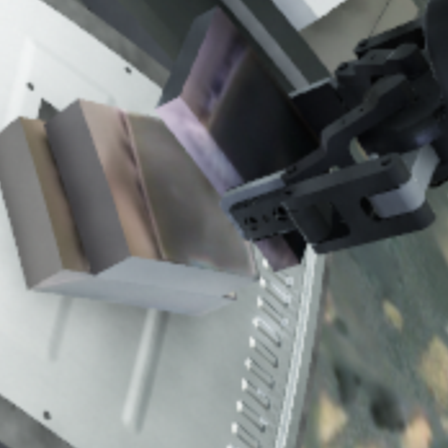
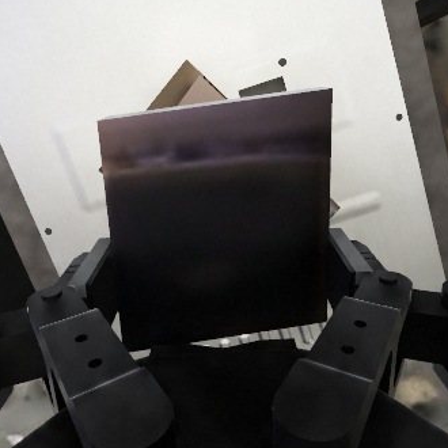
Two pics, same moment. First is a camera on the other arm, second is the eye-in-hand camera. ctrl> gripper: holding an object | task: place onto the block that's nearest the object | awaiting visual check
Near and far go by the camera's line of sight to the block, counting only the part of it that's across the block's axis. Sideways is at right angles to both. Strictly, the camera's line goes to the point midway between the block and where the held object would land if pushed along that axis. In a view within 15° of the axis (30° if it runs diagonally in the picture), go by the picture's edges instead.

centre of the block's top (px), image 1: (174, 190)
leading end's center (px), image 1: (236, 141)
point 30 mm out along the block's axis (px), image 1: (215, 166)
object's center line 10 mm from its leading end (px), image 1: (252, 134)
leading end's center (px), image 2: (219, 216)
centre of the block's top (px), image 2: (219, 201)
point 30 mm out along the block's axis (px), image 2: (219, 215)
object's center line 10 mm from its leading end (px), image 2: (219, 225)
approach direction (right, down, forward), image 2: [-0.04, -0.20, 0.98]
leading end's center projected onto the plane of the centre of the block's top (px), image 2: (219, 191)
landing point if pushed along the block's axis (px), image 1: (167, 181)
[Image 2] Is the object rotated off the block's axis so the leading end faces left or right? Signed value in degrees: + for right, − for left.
-1
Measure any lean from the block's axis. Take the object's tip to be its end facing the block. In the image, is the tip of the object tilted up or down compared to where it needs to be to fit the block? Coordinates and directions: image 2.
up
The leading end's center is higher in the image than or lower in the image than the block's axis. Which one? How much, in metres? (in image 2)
0.0048 m higher
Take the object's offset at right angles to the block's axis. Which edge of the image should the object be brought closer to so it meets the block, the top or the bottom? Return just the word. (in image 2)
bottom
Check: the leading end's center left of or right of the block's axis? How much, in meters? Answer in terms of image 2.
0.0002 m left
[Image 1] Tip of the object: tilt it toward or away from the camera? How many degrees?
Away, 2°
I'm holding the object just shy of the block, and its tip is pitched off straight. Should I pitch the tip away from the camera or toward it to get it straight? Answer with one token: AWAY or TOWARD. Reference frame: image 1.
AWAY
